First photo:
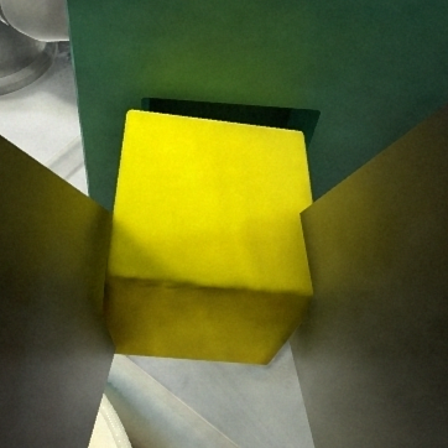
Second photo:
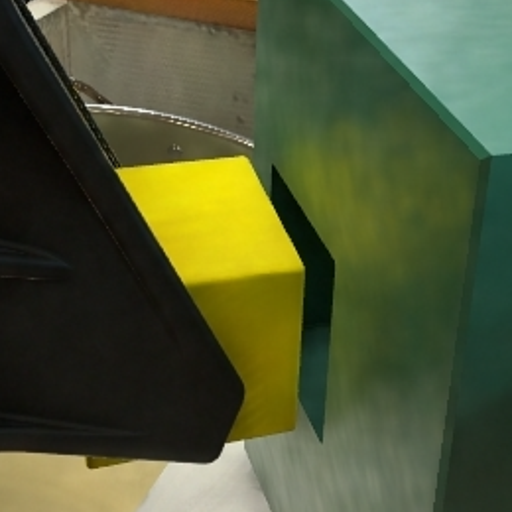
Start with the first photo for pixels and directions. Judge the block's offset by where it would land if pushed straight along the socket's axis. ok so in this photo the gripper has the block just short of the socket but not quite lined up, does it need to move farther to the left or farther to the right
farther to the right
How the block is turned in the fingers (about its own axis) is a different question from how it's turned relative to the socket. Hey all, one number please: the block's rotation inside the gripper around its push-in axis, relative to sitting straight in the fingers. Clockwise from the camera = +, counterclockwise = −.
10°
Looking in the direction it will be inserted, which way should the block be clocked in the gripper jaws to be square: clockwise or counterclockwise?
Counterclockwise
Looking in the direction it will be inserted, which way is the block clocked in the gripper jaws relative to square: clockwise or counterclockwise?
Clockwise
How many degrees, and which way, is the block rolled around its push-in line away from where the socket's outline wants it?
5° clockwise.
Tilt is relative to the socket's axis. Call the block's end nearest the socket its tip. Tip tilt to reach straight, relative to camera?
2° away from the camera.
